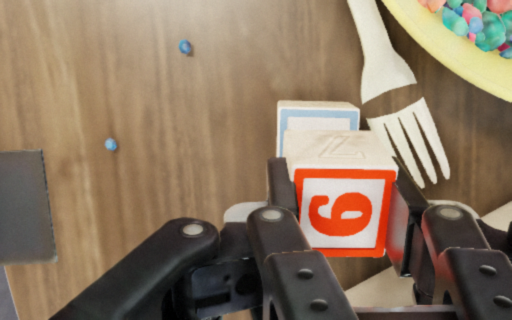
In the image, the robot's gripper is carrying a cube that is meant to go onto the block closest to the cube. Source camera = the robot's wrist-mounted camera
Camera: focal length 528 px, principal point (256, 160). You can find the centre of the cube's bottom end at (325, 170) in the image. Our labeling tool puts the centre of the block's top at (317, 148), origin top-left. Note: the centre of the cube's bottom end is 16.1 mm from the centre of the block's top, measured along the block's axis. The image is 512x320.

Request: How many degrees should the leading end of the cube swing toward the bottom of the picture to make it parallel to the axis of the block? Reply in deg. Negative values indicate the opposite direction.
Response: 13
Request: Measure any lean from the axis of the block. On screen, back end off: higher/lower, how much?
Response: Lower, 13°
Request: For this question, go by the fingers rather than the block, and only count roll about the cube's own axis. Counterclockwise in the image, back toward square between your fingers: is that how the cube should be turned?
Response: Yes
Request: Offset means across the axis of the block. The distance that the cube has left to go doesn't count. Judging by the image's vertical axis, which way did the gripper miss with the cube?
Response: Down
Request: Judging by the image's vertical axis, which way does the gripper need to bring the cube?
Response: Up
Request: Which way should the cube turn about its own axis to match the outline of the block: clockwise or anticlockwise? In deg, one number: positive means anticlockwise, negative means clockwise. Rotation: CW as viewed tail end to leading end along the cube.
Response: 1
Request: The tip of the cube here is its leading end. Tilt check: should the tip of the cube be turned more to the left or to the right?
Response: right
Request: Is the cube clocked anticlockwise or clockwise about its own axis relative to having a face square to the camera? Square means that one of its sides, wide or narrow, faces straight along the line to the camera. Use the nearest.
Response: clockwise
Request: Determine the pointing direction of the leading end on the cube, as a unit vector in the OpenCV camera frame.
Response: [-0.03, -0.40, 0.92]
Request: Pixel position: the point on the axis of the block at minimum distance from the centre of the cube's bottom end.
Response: (322, 156)
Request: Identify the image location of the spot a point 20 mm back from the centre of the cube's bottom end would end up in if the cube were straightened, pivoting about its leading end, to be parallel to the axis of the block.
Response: (332, 184)
